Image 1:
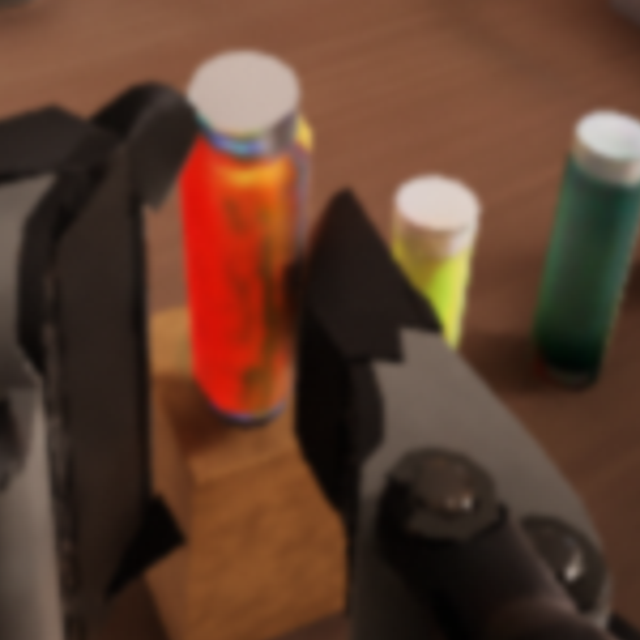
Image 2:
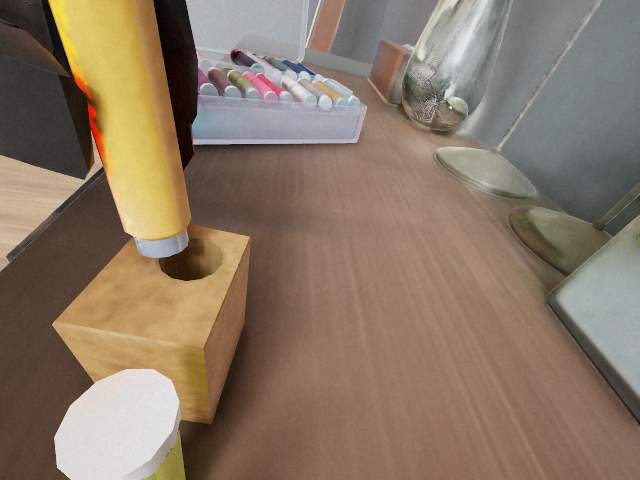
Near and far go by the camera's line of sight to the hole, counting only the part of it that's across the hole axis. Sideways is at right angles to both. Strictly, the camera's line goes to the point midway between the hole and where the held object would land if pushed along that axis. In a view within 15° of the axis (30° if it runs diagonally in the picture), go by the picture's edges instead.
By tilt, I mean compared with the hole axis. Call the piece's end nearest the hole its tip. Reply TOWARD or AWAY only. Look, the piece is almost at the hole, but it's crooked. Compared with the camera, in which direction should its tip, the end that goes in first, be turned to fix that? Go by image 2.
AWAY
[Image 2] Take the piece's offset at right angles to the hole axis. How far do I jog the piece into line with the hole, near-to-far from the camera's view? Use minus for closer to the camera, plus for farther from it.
-5.0 mm
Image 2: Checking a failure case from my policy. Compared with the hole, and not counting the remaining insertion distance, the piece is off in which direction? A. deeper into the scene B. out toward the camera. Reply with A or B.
A
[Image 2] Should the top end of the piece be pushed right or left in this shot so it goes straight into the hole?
Right.
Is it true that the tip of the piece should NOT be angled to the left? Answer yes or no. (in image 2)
no
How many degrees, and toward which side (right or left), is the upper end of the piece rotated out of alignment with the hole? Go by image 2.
3° to the left
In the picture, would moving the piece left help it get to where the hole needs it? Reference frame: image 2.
No
